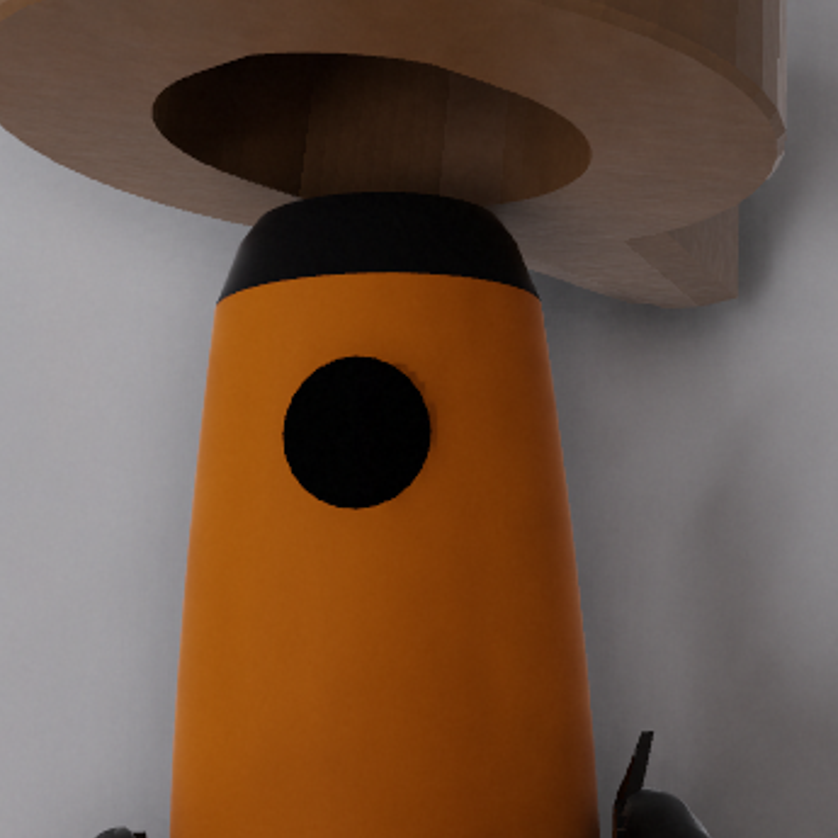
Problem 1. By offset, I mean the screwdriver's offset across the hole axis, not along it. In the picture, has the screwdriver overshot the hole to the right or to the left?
It has overshot to the right.
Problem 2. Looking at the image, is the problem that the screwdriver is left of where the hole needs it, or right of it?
It's right of it.
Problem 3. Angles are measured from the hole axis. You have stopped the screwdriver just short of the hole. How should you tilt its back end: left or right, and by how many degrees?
Left, 6.6°
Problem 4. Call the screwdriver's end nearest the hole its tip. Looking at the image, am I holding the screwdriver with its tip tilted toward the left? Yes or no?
Yes
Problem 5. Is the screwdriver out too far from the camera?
Yes
